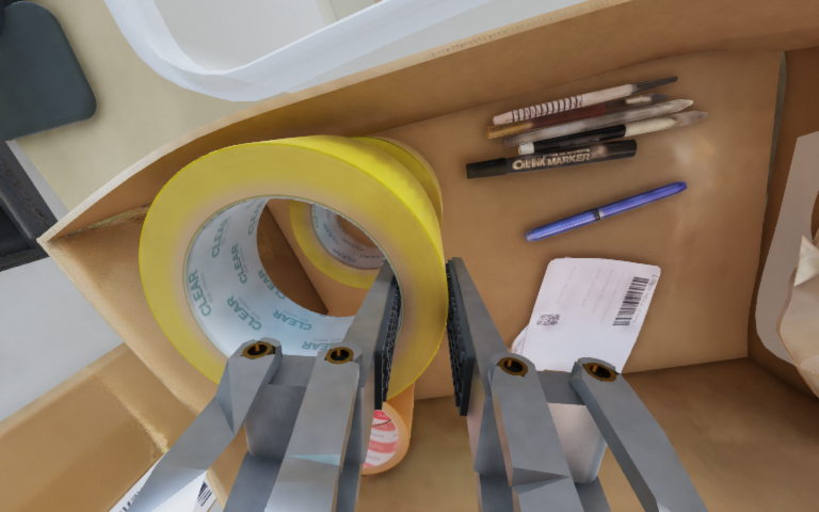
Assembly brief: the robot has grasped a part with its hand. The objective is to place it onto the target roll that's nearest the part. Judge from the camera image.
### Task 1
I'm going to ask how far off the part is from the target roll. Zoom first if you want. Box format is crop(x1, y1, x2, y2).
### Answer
crop(190, 20, 570, 400)
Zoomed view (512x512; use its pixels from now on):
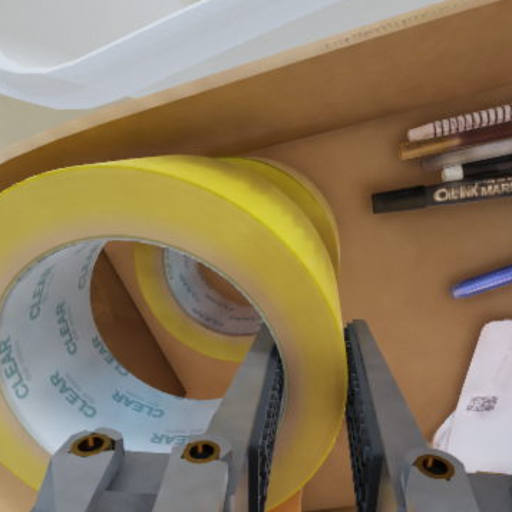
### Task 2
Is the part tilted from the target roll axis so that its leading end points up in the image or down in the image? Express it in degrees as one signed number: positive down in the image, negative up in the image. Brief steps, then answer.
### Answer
Leading end at (196, 306)
50 mm back along its center line: (153, 366)
If it were straight, that would be at (145, 359)
The difference has a component of 7.0 px down in the image
At about 2.93 px/mm, that's 7.0 / 2.93 = 2.4 mm
Its back end leans asin(2.4 / 50) = 3° that way, so its leading end points up in the image
Final answer: -3
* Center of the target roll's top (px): (234, 268)
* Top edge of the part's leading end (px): (180, 154)
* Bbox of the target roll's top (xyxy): [132, 156, 339, 362]
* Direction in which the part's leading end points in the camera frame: [0.05, -0.39, 0.92]
